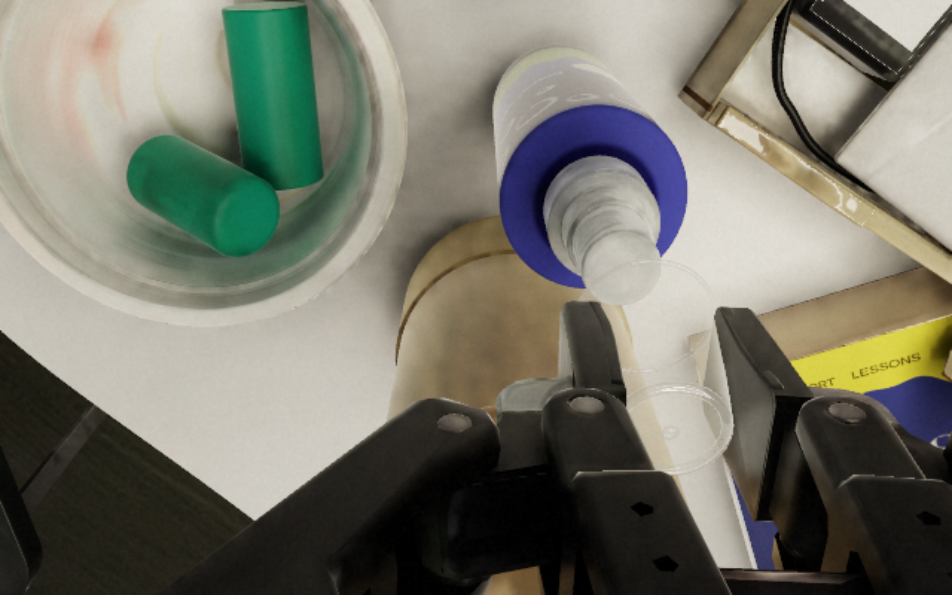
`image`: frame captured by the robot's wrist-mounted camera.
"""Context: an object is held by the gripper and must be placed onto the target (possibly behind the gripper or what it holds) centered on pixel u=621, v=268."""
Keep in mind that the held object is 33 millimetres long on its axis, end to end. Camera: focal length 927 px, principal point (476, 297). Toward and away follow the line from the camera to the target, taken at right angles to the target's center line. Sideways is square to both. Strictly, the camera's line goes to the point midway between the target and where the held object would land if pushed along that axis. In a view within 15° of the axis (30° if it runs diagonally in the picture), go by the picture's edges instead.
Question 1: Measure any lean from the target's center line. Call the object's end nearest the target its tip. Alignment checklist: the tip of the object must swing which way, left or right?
left
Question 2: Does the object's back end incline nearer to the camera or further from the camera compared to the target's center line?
further
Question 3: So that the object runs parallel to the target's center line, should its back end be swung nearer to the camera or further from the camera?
nearer
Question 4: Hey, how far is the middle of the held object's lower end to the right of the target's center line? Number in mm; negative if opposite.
+1
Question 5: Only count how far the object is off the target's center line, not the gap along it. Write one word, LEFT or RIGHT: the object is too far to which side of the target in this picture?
RIGHT
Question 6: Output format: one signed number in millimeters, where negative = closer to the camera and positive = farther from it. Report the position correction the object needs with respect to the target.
-3
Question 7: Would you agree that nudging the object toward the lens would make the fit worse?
No
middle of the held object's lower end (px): (644, 317)
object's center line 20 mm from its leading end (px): (659, 383)
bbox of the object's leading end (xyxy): [574, 257, 715, 371]
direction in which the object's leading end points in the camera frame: [0.02, -0.57, 0.82]
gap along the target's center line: 20 mm
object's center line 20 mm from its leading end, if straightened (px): (663, 362)
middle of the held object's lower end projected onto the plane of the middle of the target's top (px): (629, 279)
